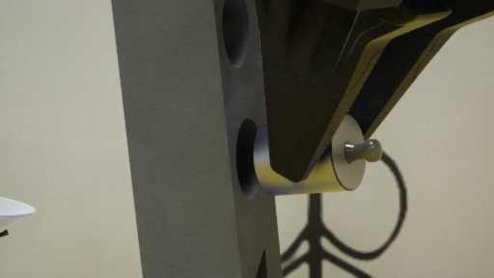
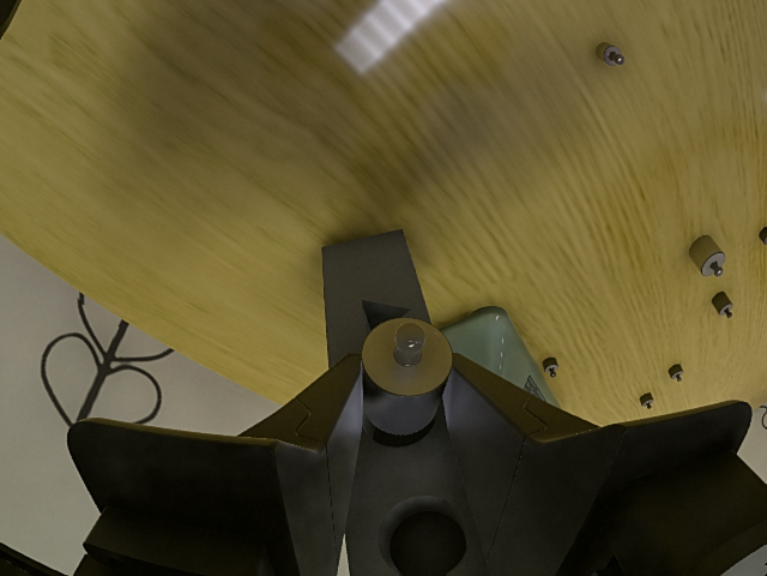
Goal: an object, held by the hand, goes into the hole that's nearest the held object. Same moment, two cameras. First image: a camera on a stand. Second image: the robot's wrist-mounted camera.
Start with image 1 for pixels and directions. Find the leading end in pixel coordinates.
(271, 158)

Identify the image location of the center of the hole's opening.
(249, 158)

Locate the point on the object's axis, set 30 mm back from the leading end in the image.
(358, 151)

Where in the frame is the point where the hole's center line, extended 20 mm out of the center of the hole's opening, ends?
(311, 156)

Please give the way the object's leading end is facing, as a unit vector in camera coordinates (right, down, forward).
[-0.86, 0.07, 0.50]

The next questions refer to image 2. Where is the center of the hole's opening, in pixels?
(398, 411)

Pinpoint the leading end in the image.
(400, 399)

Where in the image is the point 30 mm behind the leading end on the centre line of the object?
(408, 347)

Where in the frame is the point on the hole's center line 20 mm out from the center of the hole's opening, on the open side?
(389, 379)

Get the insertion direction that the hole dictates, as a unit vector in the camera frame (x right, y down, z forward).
[0.16, 0.69, 0.70]

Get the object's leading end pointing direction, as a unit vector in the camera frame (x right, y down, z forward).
[-0.03, 0.65, 0.76]

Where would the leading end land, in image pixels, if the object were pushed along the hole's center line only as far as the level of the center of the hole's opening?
(403, 410)

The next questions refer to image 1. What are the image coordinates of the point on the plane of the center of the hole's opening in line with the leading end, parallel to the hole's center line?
(247, 158)

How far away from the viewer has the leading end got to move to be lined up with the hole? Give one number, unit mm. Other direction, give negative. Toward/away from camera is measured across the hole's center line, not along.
2

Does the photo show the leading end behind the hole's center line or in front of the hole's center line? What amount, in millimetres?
in front, 2 mm

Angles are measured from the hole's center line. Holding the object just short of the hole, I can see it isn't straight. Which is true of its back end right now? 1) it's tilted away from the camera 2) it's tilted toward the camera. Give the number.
2

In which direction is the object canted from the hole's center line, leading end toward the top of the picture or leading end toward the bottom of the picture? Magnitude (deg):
down, 3°

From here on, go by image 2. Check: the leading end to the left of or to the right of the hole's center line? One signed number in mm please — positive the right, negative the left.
2

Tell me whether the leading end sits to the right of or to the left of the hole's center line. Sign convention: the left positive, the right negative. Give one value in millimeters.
-2
